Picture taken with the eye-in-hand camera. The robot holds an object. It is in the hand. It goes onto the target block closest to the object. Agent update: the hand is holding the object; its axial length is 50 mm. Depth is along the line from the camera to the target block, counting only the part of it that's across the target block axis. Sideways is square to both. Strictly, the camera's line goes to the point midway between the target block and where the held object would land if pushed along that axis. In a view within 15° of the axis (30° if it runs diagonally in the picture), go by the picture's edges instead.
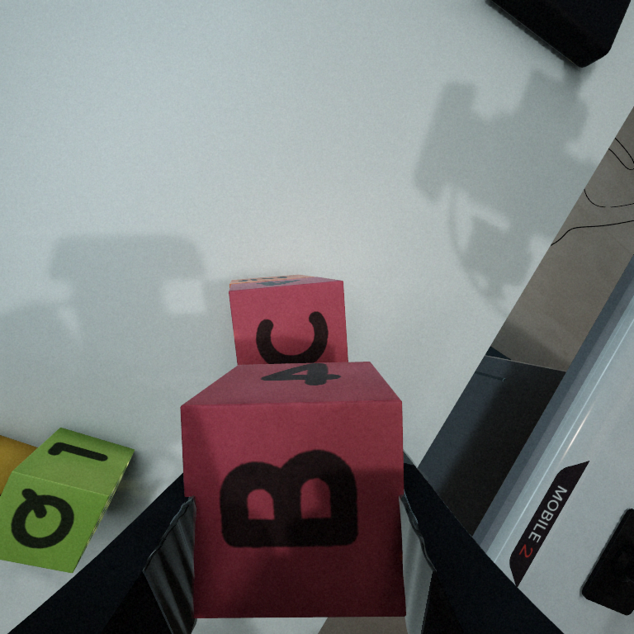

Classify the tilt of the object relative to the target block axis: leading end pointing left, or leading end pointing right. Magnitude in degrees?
10.0 deg right

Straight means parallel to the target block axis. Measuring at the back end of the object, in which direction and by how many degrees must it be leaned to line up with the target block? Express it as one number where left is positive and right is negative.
-10.0°

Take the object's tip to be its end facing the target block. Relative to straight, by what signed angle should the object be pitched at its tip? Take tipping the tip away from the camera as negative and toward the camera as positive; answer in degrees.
+12.2°

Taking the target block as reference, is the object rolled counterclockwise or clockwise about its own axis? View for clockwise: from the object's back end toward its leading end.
Clockwise

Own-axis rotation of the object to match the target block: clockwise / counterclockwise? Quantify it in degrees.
3.5 deg counterclockwise

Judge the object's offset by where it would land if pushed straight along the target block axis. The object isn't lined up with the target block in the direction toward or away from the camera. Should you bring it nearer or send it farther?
Nearer

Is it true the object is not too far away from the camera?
No

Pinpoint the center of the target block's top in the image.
(293, 342)

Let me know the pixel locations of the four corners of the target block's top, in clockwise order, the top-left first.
(227, 290), (343, 279), (350, 387), (241, 405)

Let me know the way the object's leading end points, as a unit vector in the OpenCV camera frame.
[0.02, -0.04, 1.00]

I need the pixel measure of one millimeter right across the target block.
2.3

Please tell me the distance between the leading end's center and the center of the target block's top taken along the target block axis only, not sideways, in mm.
26.0

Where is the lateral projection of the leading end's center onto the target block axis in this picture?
(304, 358)

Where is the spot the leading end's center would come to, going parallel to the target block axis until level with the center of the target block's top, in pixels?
(294, 401)

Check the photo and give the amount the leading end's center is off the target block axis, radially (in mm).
27.6
